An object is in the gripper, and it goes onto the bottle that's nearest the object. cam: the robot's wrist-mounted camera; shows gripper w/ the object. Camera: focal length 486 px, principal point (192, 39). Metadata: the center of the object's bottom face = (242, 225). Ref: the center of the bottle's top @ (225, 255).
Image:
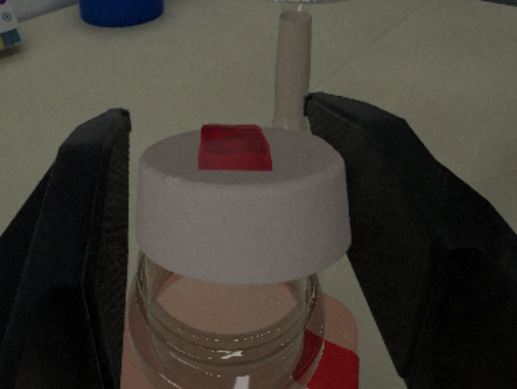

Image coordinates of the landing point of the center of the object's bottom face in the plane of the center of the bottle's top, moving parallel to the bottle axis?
(241, 257)
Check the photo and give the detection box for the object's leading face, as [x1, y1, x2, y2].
[135, 186, 352, 287]
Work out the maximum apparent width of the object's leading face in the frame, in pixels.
216 px
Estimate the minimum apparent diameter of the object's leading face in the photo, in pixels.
101 px
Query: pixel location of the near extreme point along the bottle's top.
(223, 341)
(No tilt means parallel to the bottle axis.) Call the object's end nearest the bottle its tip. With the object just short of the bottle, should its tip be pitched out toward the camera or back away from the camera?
Back away from the camera
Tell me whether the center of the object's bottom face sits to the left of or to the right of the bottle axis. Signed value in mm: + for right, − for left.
3.2
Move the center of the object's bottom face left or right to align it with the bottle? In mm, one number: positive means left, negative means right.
3.2
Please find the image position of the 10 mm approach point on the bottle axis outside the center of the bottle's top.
(224, 216)
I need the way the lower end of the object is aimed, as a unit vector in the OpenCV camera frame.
[0.04, 1.00, 0.07]
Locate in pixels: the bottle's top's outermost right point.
(316, 258)
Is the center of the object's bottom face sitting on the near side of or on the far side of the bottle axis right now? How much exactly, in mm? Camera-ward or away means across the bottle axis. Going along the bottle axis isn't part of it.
Near side, 0.5 mm
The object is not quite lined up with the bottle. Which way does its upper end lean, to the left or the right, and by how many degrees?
To the left, 2°
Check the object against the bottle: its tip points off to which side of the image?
Right
